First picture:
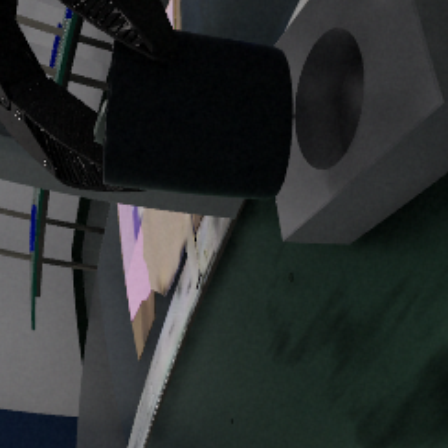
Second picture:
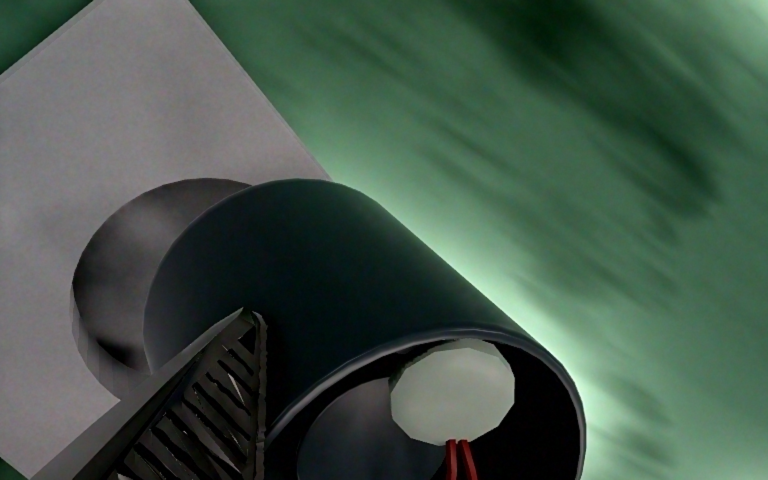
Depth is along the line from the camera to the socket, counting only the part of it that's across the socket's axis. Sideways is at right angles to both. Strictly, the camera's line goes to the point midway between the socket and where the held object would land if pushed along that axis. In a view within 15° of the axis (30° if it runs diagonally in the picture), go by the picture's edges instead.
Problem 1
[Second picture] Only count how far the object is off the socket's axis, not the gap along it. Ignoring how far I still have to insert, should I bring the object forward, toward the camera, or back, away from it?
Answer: I should bring it back.
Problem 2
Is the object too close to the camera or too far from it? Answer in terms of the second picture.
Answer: Too close
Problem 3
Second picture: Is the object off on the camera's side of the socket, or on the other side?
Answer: the camera's side
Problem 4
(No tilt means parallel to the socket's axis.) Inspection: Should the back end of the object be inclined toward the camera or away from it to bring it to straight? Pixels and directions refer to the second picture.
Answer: The back end should be inclined 8.9° toward the camera.
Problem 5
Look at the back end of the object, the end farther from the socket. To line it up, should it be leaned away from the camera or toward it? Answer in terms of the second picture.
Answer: Toward it
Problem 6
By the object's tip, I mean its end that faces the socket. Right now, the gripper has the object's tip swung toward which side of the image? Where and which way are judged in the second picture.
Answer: Left
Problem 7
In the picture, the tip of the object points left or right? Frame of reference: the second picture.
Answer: left
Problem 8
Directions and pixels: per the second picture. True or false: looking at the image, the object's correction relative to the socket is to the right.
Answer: False
